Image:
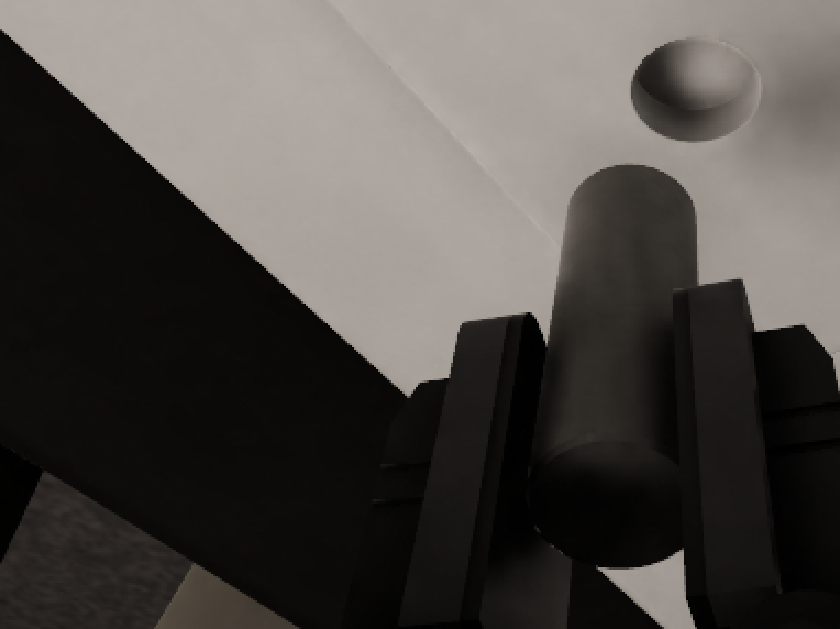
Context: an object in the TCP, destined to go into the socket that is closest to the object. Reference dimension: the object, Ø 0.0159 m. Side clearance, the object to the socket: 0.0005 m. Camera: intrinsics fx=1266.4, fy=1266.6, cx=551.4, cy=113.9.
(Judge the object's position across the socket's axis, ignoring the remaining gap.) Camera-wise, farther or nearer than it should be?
Farther
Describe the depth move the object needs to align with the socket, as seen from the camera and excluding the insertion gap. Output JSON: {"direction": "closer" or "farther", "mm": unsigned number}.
{"direction": "closer", "mm": 3}
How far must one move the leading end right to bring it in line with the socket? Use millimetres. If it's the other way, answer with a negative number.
8
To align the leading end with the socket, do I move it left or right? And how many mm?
right, 8 mm
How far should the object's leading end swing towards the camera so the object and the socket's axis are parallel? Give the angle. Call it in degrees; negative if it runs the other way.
11
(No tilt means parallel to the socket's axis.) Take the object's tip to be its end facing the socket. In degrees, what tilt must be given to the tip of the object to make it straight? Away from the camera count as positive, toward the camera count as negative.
-11°
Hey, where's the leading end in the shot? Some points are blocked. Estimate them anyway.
(631, 218)
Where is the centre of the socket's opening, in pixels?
(695, 92)
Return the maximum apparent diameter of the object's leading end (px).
130 px
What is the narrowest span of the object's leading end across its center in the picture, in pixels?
111 px
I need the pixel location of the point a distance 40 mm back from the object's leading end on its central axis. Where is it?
(618, 436)
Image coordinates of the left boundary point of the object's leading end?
(566, 218)
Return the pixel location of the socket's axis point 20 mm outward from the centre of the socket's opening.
(699, 188)
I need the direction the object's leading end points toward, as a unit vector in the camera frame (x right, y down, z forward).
[0.09, -0.44, 0.89]
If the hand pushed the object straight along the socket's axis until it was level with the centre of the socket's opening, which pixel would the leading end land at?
(633, 112)
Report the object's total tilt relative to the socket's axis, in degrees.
11 deg
